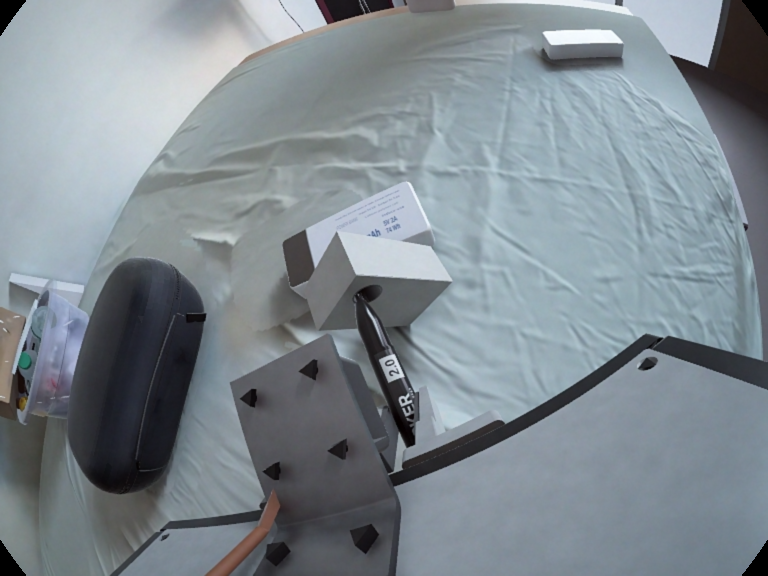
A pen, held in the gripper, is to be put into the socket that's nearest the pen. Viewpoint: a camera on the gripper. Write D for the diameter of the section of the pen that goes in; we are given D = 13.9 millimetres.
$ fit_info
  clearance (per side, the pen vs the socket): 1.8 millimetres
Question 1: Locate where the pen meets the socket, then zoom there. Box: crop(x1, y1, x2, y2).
crop(290, 250, 440, 400)
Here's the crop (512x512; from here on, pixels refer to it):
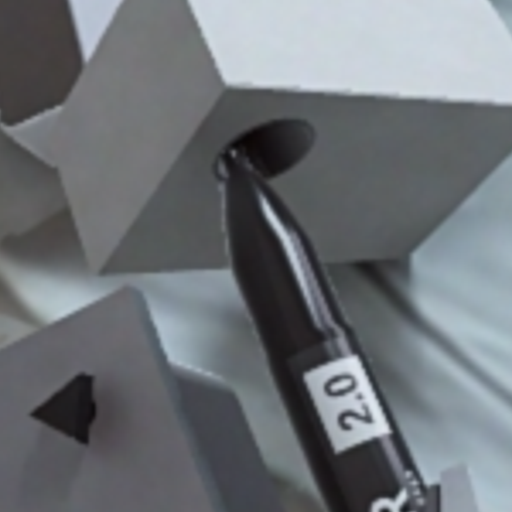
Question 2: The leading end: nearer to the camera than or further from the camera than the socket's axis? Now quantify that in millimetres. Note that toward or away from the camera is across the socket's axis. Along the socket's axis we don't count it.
12 mm nearer
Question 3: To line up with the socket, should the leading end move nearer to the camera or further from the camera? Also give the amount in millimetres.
12 mm further
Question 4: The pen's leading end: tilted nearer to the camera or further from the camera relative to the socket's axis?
nearer
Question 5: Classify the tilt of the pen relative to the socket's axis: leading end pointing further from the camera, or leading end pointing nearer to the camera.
nearer
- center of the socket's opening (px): [264, 153]
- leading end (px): [226, 147]
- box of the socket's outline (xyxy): [218, 122, 310, 182]
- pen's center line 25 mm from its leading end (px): [280, 277]
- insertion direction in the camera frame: [-0.38, -0.78, 0.50]
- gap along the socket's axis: 3 mm
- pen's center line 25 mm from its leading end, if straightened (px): [281, 273]
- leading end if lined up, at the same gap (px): [270, 166]
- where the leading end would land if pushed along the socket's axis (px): [220, 133]
